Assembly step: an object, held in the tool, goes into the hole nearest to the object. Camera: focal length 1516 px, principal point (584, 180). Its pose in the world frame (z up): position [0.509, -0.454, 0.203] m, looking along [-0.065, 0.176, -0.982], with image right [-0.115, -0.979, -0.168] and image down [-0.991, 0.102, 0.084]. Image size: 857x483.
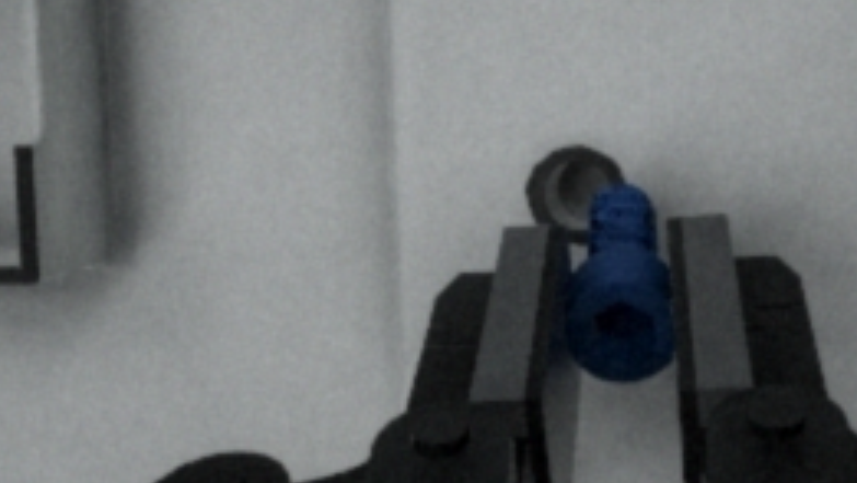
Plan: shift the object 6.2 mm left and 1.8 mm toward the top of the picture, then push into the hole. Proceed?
Not yet. Swing the object's back end 7° left and 20° toward the top of the picture, pivoting on its leading end. Then make that move, and push it straight in.
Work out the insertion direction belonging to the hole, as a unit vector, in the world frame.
[0.00, 0.00, -1.00]
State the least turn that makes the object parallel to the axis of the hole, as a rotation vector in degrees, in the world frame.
[-5, 21, 0]
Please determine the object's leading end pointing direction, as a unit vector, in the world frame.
[0.36, 0.09, -0.93]
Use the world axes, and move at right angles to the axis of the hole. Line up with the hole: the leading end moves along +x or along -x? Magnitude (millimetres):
2.5 mm +x
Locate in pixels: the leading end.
(622, 213)
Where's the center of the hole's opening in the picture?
(577, 195)
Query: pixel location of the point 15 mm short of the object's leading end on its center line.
(621, 272)
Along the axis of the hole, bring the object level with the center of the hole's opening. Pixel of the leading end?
(626, 210)
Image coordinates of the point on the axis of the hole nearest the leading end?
(572, 198)
